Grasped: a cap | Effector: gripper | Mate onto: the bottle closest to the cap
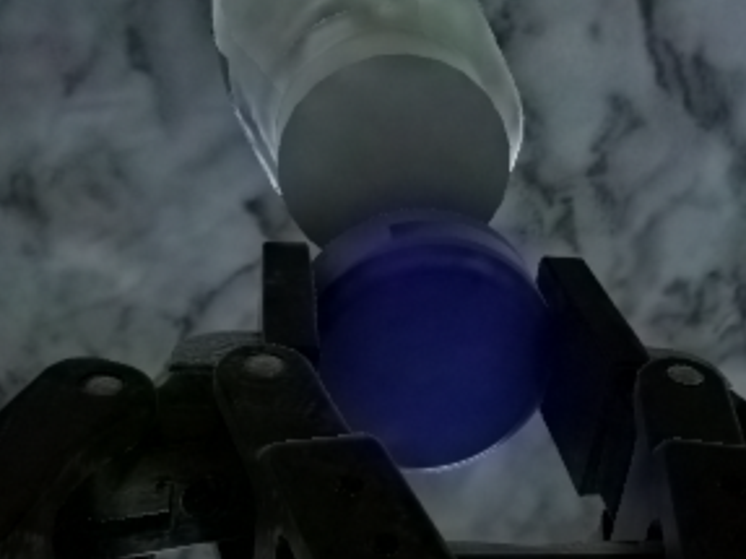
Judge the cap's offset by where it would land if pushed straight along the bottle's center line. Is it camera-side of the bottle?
No.
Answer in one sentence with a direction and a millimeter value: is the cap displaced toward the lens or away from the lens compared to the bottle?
It is displaced 25.1 mm away from the lens.
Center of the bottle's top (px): (395, 166)
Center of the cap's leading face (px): (414, 318)
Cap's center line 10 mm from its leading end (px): (422, 349)
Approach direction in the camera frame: [0.01, -0.44, 0.90]
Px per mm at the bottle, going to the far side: 6.1
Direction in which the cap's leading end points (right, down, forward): [0.00, -0.44, 0.90]
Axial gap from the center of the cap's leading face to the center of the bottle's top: 2.8 mm
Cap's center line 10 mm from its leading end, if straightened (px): (421, 349)
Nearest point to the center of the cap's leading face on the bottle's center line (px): (397, 173)
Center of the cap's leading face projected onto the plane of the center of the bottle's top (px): (412, 310)
